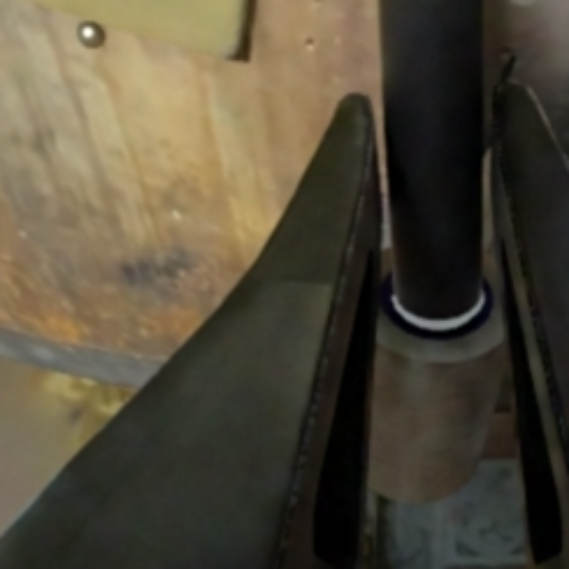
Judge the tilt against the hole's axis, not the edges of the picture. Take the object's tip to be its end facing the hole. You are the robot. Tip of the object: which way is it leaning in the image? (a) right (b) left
a
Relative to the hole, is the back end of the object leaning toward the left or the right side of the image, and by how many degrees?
Toward the left side, 6 degrees
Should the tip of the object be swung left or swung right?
It should be swung left.
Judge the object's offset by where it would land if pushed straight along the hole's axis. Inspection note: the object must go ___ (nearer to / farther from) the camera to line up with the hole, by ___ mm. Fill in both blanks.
Farther from, 3.0 mm
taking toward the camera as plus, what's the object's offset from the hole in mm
+3.0 mm
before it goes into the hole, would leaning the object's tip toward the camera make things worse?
yes
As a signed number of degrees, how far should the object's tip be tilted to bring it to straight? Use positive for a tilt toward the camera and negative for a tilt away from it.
-7°
